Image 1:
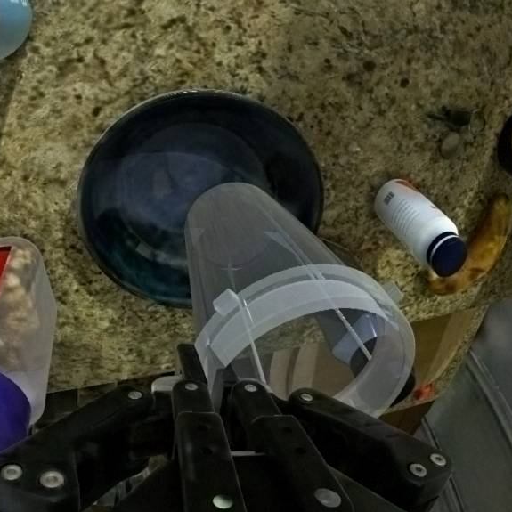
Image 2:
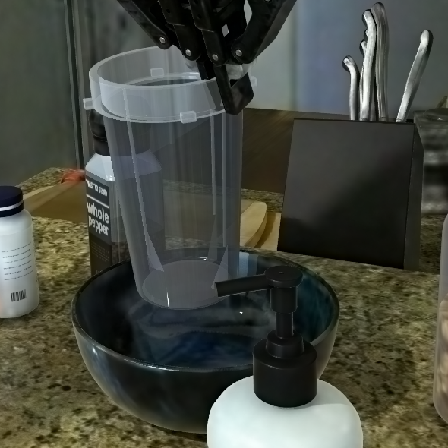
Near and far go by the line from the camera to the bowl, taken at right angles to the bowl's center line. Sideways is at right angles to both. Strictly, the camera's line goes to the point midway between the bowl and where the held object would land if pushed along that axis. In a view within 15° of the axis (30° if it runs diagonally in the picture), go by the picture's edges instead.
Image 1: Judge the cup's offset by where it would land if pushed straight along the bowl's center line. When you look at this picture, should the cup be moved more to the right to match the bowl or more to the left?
left

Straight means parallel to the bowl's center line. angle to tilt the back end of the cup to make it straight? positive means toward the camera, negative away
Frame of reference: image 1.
-5°

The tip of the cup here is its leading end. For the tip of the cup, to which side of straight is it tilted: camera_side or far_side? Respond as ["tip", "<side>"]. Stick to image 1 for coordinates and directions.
["tip", "far_side"]

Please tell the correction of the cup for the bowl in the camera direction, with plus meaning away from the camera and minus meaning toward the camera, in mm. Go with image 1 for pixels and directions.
-15.9 mm

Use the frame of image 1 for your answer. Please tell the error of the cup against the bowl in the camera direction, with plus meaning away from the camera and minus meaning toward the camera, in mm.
+15.9 mm

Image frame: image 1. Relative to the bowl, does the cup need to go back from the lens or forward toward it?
Forward toward the lens, 15.9 mm.
